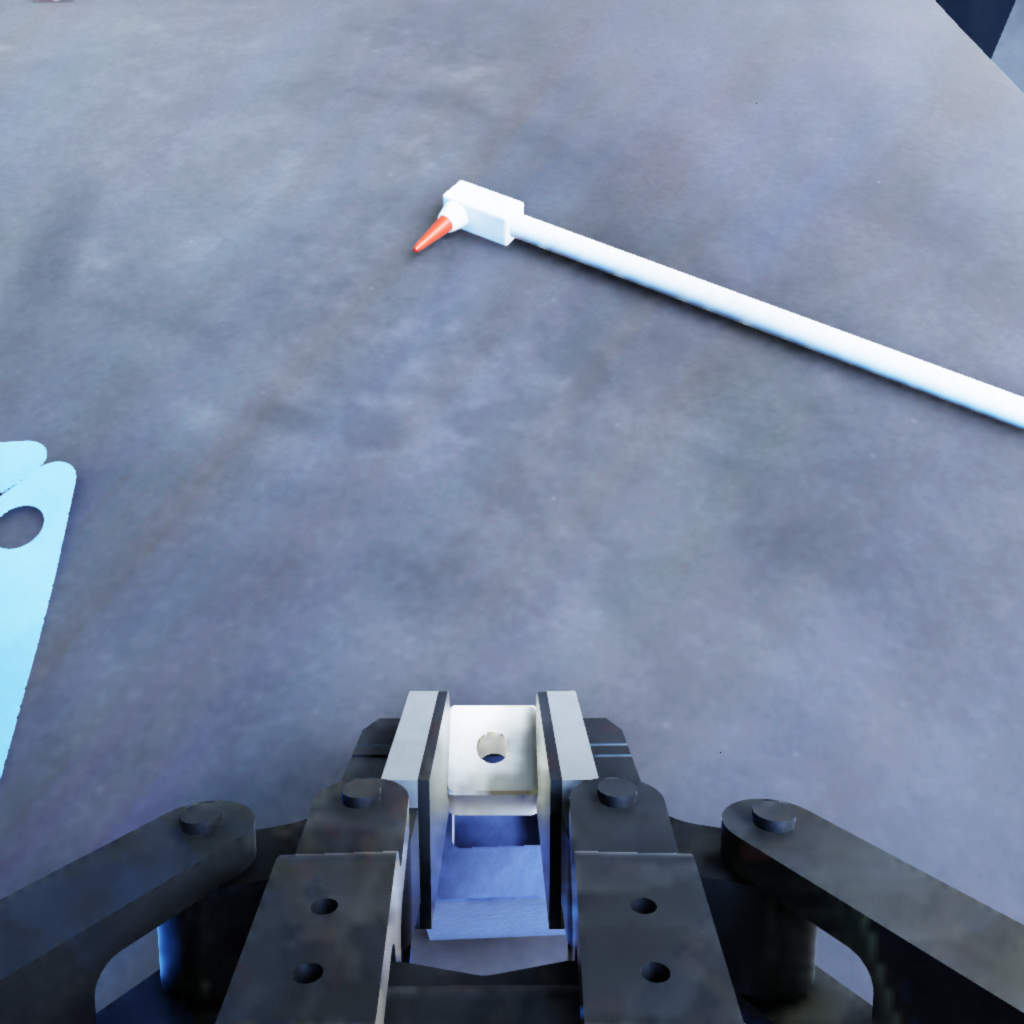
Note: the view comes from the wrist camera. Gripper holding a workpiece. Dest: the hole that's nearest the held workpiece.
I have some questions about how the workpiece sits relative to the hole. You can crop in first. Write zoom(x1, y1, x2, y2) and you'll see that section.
zoom(370, 680, 580, 890)
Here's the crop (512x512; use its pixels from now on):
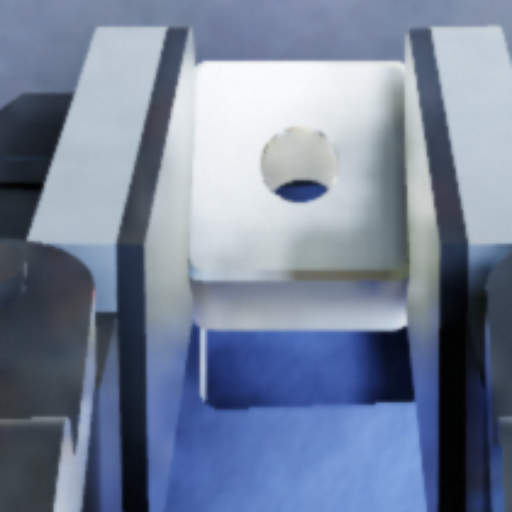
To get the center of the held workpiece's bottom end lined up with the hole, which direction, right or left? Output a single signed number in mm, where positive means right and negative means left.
0.5
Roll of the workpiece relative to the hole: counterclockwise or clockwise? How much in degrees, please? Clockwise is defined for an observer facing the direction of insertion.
2° clockwise
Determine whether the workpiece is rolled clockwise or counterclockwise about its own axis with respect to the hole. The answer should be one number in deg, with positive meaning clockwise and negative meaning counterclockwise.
2
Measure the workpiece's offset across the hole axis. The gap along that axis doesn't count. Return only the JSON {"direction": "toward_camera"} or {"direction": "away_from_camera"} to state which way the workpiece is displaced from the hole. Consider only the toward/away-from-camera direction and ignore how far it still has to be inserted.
{"direction": "away_from_camera"}
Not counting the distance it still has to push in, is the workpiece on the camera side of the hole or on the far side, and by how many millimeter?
On the far side, 2.9 mm.
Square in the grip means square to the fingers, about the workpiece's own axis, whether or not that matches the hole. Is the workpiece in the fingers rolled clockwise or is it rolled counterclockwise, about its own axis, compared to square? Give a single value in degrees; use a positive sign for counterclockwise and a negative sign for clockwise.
0
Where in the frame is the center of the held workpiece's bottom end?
[302, 223]
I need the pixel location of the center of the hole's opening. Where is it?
[311, 292]
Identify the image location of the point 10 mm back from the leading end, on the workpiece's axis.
[300, 174]
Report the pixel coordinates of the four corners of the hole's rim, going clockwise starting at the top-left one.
[201, 190], [415, 182], [428, 401], [200, 410]
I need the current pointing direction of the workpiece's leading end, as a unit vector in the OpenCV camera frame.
[0.00, 0.60, 0.80]
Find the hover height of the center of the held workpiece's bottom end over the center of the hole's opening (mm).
6.8
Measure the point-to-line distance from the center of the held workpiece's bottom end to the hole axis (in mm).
3.0
